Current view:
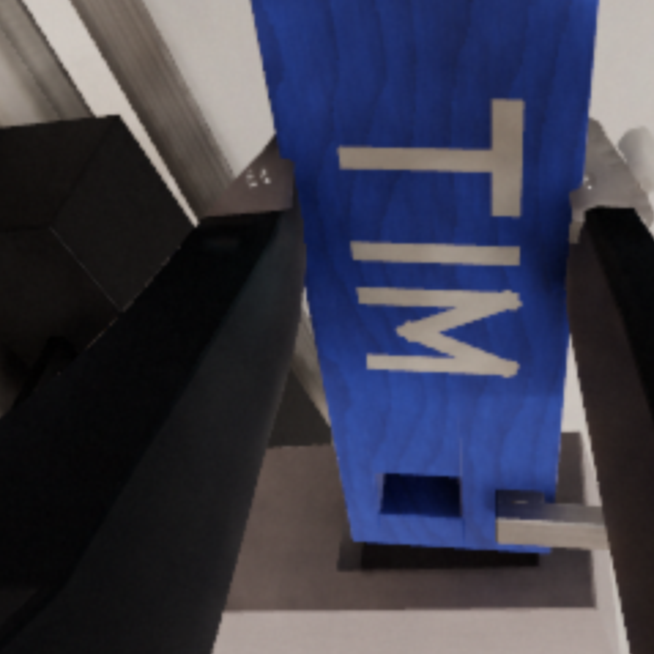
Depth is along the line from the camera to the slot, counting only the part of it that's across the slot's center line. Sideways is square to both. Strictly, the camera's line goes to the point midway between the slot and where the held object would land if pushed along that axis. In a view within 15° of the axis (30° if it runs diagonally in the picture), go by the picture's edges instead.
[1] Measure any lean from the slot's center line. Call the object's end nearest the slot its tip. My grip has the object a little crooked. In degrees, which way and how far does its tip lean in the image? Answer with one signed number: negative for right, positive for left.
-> 12°
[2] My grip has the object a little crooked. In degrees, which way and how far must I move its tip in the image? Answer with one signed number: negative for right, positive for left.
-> -12°
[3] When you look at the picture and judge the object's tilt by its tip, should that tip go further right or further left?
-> The tip should go further right.
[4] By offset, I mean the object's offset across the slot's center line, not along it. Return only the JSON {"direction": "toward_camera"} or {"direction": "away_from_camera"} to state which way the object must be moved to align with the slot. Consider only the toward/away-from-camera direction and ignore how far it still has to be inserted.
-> {"direction": "away_from_camera"}
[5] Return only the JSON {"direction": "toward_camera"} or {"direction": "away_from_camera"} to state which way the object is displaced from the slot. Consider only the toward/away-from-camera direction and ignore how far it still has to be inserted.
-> {"direction": "toward_camera"}
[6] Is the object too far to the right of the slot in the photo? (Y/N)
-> Y
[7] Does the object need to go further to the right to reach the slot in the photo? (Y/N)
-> N
